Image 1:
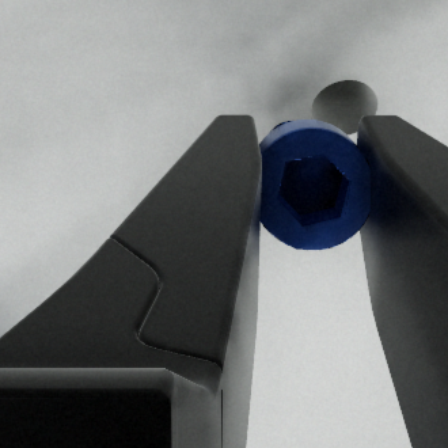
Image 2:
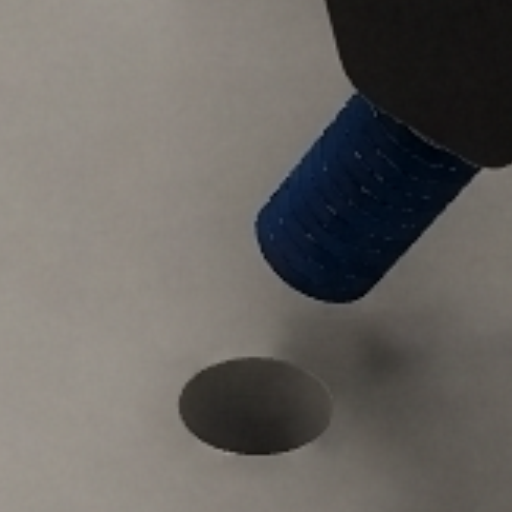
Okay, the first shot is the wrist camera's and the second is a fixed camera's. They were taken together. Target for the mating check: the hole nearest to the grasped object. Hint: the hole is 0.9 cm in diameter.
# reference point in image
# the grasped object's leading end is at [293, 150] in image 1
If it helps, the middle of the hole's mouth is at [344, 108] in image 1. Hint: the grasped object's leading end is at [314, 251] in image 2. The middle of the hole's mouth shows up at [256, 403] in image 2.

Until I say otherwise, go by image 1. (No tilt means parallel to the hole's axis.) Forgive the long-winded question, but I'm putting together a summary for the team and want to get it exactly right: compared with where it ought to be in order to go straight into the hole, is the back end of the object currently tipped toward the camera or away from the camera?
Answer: Toward

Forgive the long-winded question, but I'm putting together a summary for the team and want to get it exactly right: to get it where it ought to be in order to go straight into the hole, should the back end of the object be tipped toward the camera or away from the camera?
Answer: Away

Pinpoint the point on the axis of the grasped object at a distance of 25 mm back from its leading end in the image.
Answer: [309, 183]

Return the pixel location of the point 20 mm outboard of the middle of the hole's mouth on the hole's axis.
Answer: [383, 206]

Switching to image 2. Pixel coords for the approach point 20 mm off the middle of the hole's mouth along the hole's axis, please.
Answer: [267, 107]

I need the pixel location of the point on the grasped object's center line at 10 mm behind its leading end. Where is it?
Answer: [403, 147]

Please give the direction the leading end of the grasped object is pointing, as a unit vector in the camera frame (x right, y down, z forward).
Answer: [-0.39, 0.43, 0.81]

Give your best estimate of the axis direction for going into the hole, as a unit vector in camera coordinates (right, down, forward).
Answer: [0.05, 0.70, 0.71]

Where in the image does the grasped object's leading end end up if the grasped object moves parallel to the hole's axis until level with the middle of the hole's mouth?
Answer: [309, 326]

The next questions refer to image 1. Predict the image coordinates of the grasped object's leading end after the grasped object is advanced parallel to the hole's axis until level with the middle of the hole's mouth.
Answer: [286, 126]

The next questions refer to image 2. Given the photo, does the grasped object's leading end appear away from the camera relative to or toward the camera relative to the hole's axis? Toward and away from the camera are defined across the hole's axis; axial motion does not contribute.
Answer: away

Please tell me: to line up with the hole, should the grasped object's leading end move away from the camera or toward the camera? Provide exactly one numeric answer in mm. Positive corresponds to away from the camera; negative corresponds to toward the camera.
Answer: -7.7
